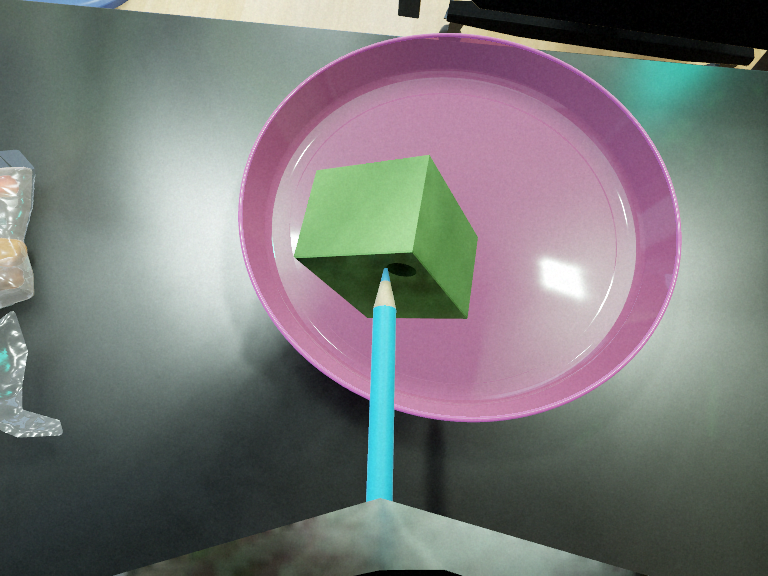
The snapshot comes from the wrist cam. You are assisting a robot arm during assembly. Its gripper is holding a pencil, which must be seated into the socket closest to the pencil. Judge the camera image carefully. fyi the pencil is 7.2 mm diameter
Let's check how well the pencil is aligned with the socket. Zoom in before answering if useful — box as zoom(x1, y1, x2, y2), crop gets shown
zoom(330, 210, 450, 330)
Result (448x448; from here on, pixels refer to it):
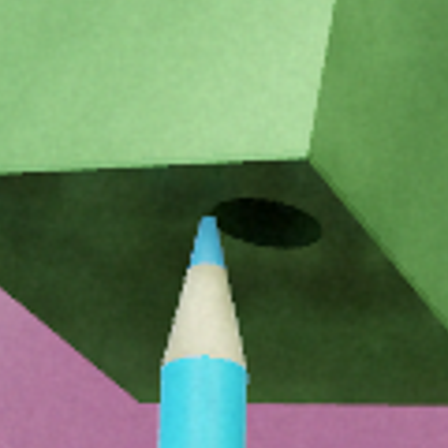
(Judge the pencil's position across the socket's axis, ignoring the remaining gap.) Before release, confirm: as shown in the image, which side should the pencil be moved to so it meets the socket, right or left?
Right
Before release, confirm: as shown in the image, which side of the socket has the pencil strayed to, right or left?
Left
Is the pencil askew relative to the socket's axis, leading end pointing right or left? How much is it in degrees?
9 degrees left
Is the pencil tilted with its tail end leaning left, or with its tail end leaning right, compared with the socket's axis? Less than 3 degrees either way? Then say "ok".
right
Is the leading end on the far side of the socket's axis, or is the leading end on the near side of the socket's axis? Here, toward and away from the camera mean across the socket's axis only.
near side
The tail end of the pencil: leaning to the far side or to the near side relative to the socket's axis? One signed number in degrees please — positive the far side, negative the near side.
-1
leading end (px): (208,216)
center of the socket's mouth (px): (266,224)
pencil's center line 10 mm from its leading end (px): (205,322)
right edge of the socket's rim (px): (322,234)
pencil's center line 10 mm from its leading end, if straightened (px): (187,321)
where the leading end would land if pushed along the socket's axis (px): (212,194)
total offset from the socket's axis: 6.6 mm
